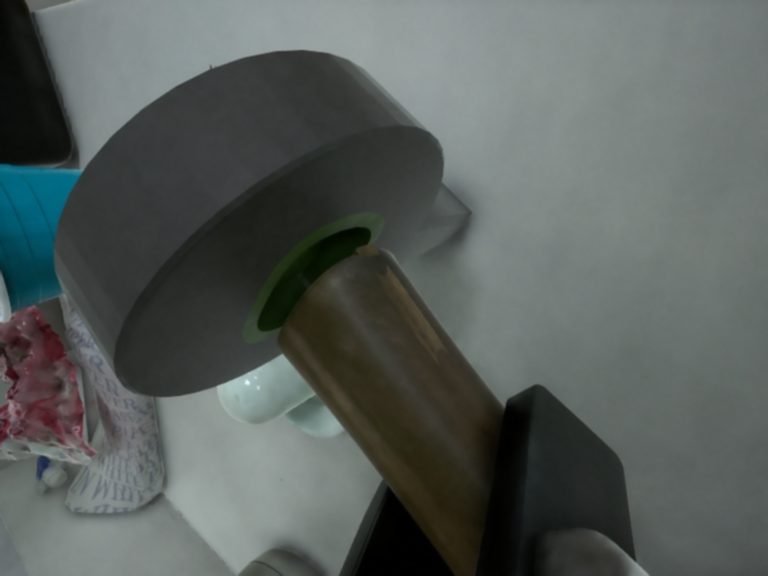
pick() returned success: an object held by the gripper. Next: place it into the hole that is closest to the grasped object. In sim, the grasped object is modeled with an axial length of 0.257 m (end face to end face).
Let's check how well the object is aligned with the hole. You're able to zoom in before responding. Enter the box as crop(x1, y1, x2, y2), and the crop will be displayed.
crop(90, 160, 500, 570)
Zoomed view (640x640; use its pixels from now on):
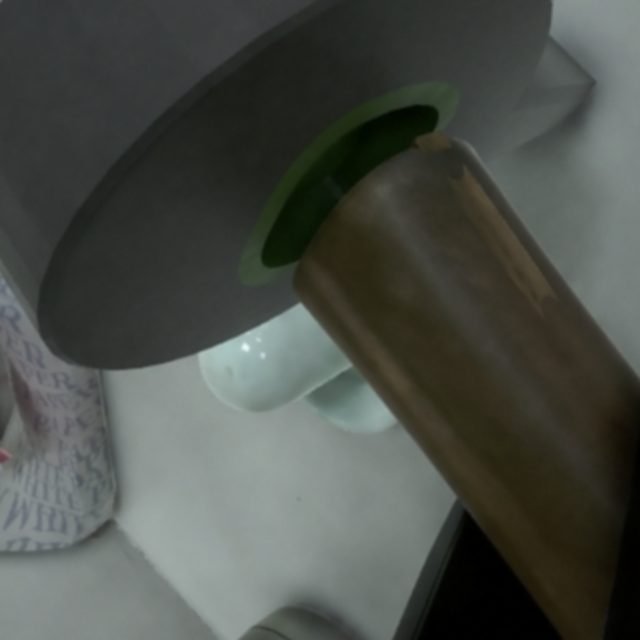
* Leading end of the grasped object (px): [373, 209]
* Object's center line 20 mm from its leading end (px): [459, 316]
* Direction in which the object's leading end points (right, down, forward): [-0.63, -0.75, 0.21]
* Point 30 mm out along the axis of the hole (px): [479, 344]
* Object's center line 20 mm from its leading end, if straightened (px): [461, 315]
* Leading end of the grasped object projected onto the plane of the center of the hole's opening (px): [351, 182]
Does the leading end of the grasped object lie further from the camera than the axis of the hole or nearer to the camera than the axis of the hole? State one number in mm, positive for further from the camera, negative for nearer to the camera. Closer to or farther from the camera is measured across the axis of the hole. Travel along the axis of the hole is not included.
-3.0
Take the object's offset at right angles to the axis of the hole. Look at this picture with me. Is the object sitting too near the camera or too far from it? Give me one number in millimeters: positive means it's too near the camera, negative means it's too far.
+3.0 mm
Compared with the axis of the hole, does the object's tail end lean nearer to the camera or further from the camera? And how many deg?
0 deg
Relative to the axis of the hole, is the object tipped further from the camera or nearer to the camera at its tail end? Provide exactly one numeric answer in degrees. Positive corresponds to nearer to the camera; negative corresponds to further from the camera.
0
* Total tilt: 1 deg
